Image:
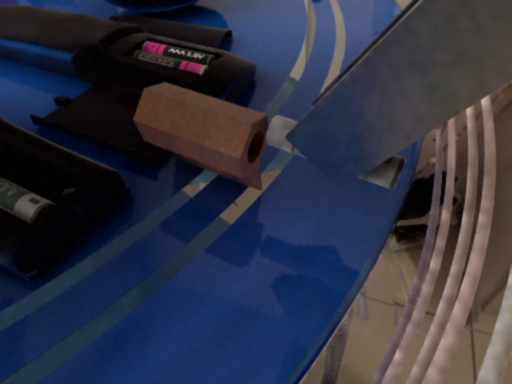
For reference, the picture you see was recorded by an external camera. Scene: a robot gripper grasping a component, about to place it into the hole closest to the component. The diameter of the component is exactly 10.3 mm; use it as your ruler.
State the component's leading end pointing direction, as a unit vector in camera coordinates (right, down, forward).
[-0.89, -0.36, 0.29]
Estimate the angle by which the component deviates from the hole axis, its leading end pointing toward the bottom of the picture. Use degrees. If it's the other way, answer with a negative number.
-1
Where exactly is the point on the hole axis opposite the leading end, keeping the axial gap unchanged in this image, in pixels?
x=260, y=148
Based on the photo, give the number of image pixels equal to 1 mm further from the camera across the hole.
1.0
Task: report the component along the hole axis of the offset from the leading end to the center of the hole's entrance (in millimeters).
1.9 mm
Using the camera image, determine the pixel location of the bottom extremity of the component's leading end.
x=264, y=142
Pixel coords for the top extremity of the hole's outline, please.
x=261, y=129
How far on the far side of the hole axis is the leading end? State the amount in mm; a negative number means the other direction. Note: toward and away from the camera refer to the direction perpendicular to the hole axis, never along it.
1.6
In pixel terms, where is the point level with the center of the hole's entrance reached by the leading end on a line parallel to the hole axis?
x=264, y=126
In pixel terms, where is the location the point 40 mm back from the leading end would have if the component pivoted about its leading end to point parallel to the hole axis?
x=386, y=167
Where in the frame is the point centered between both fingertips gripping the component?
x=330, y=138
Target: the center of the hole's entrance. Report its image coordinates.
x=255, y=146
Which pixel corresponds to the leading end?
x=269, y=128
